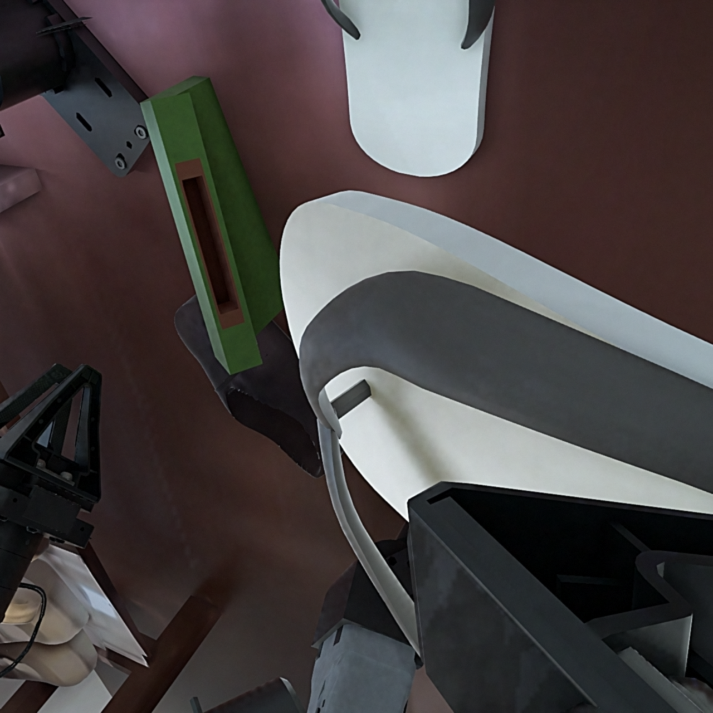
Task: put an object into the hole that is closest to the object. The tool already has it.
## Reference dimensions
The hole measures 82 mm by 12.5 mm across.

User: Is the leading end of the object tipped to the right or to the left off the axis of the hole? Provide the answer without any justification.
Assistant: Left
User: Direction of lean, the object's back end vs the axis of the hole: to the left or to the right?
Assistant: Right
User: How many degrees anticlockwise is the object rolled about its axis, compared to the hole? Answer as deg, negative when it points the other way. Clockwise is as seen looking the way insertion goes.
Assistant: 1
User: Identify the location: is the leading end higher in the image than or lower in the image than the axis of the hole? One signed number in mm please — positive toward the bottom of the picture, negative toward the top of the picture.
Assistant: -4
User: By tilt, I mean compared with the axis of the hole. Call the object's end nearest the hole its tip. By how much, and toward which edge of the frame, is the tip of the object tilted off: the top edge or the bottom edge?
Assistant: 4° toward the top edge
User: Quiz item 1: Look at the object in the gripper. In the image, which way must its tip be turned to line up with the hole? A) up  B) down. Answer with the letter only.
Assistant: B
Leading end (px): x=300, y=312
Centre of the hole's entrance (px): x=211, y=247
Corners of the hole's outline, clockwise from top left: x=181, y=180, x=202, y=175, x=239, y=308, x=220, y=314
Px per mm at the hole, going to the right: 1.7
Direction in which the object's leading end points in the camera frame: [-0.51, -0.32, 0.80]
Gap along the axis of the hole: 182 mm
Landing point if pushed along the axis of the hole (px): x=195, y=241
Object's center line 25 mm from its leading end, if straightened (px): x=325, y=329
